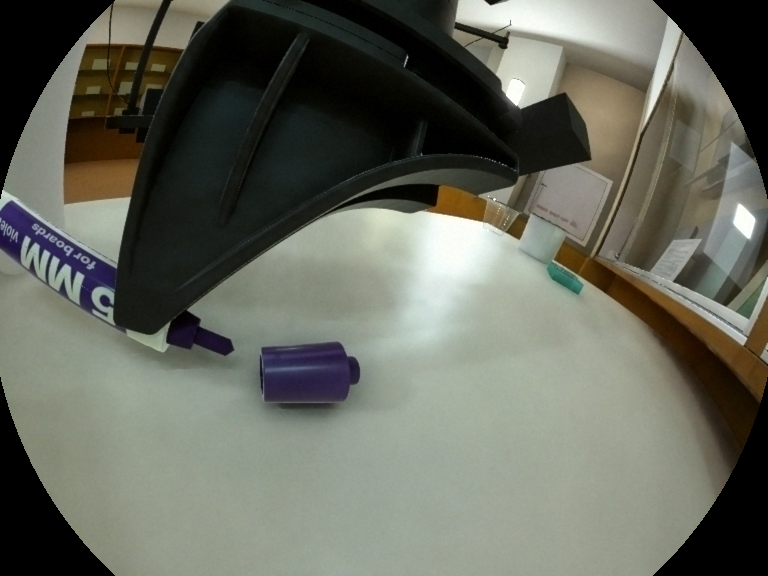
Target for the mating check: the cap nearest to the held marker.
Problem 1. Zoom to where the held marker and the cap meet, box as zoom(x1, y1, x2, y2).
zoom(150, 280, 290, 420)
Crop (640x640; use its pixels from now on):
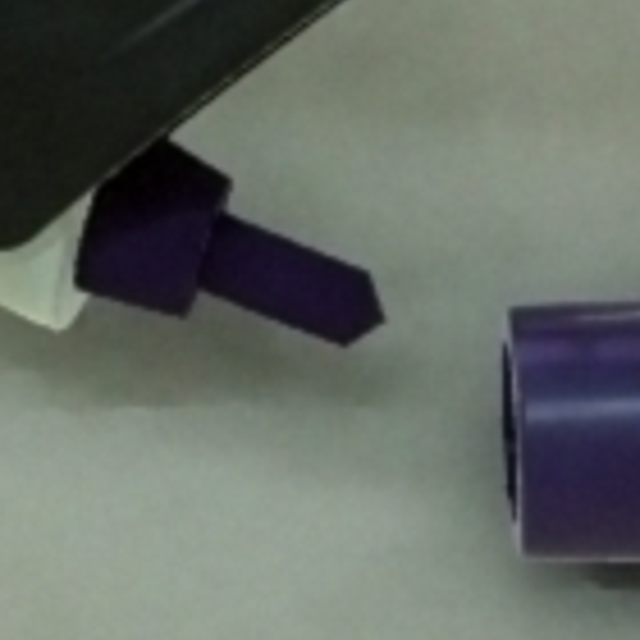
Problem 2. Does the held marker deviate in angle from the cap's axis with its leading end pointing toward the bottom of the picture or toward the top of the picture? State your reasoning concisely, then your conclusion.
Leading end at (387, 320)
10 mm back along its center line: (237, 261)
If it were straight, that would be at (230, 315)
The difference has a component of 52.8 px toward the top of the picture
At about 16.74 px/mm, that's 52.8 / 16.74 = 3.2 mm
Its rear end leans asin(3.2 / 10) = 19° that way, so its leading end points toward the bottom of the picture
Final answer: Down
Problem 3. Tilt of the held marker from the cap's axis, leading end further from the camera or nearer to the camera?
Further
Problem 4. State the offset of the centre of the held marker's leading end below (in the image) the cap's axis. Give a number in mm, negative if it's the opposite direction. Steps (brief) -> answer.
Leading end at (387, 320), cap at (509, 432)
Gap along the axis ≈ 7.4 mm
Pushed straight in, it lands at (502, 323)
Its miss has a component of 109.4 px toward the top of the picture
Scale that way ≈ 16.36 px/mm
Offset = 109.4 / 16.36 = 6.7 mm
Final answer: -6.7
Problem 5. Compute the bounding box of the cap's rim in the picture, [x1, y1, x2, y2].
[501, 340, 518, 525]
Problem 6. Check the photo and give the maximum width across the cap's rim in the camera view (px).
185
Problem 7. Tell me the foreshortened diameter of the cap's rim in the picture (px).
13
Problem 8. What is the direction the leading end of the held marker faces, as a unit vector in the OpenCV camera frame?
[0.79, 0.39, 0.48]
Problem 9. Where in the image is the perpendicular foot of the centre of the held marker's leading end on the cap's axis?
(389, 432)
